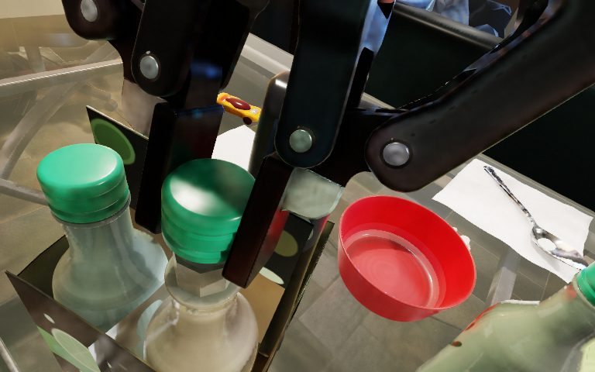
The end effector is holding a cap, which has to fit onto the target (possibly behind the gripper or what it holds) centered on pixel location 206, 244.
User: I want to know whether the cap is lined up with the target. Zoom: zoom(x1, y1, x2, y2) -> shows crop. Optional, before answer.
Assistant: zoom(110, 160, 270, 320)
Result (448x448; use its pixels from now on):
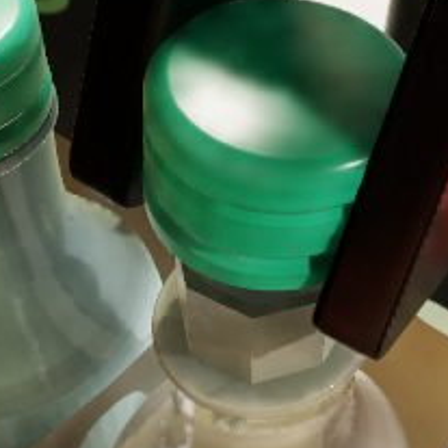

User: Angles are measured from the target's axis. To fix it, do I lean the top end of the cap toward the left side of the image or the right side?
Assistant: Left side

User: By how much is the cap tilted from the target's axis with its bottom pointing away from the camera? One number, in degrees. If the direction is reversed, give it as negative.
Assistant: 0

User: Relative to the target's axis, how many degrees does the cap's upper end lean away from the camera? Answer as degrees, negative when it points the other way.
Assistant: 0
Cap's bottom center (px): [276, 189]
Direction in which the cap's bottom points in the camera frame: [-0.26, 0.73, 0.64]
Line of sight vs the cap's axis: 40°
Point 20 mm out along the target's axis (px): [274, 110]
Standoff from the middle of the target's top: 8.5 mm
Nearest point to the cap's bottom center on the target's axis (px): [272, 187]
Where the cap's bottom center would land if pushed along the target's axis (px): [274, 239]
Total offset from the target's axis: 0.5 mm
